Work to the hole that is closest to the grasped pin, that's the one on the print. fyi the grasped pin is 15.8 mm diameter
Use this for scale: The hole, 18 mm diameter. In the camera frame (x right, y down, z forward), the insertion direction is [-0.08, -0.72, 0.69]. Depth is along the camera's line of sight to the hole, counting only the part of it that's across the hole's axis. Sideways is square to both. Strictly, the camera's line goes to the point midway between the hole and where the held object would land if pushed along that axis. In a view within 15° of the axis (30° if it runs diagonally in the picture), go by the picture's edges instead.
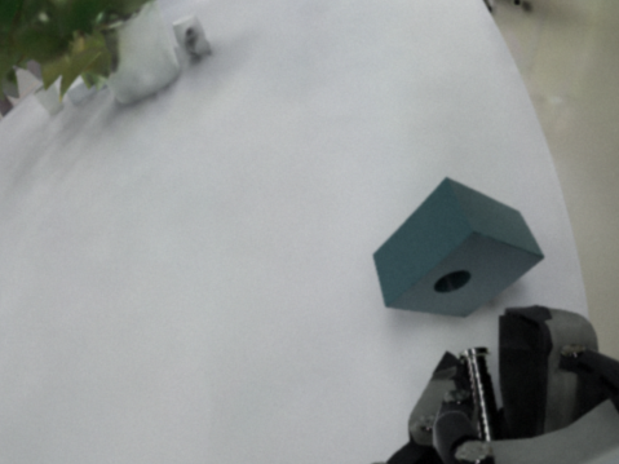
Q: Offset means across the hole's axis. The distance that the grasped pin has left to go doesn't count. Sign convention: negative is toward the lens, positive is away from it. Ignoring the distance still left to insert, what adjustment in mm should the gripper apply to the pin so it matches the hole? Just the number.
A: -7.4
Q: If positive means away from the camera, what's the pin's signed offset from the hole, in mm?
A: +7.4 mm
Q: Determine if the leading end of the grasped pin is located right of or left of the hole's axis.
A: left
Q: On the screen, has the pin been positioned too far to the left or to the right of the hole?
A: It has been positioned too far to the left.
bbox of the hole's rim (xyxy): [433, 270, 471, 292]
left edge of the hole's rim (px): (434, 289)
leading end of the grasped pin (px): (472, 354)
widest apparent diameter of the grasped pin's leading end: 36 px
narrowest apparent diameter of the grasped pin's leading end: 11 px
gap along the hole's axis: 33.0 mm
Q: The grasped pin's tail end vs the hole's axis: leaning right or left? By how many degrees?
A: left, 5.0°
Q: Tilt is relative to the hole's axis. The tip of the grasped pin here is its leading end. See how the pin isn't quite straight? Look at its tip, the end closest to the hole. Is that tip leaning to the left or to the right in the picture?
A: Right
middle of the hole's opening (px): (452, 282)
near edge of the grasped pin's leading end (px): (470, 348)
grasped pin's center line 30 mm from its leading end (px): (484, 420)
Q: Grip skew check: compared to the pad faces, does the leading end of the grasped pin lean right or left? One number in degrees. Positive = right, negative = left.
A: 2.0
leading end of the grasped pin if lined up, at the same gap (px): (474, 348)
